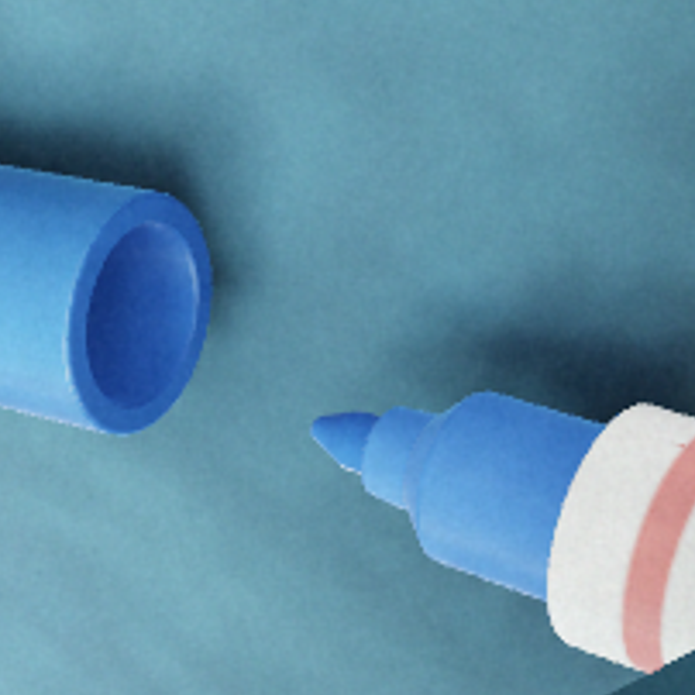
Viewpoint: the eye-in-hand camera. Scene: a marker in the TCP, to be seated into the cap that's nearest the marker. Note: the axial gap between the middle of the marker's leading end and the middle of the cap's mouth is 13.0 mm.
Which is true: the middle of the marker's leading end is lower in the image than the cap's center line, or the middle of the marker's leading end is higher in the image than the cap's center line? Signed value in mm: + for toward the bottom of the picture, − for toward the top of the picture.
5.5
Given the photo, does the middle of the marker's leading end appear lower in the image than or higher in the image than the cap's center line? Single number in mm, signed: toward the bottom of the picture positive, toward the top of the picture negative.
5.5
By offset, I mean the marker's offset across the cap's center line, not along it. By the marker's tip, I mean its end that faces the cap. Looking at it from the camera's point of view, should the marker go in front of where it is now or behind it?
front
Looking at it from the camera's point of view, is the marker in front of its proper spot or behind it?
behind
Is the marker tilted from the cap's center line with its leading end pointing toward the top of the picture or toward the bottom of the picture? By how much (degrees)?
5° up
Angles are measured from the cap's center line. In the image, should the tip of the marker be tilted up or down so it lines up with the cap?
down
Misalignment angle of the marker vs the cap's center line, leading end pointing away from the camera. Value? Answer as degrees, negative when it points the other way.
1
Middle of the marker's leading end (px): [315, 426]
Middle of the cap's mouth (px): [143, 315]
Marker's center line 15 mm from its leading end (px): [482, 482]
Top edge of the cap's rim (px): [163, 226]
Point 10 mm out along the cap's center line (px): [252, 338]
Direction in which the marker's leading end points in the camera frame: [-0.81, -0.30, 0.50]
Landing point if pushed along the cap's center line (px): [176, 394]
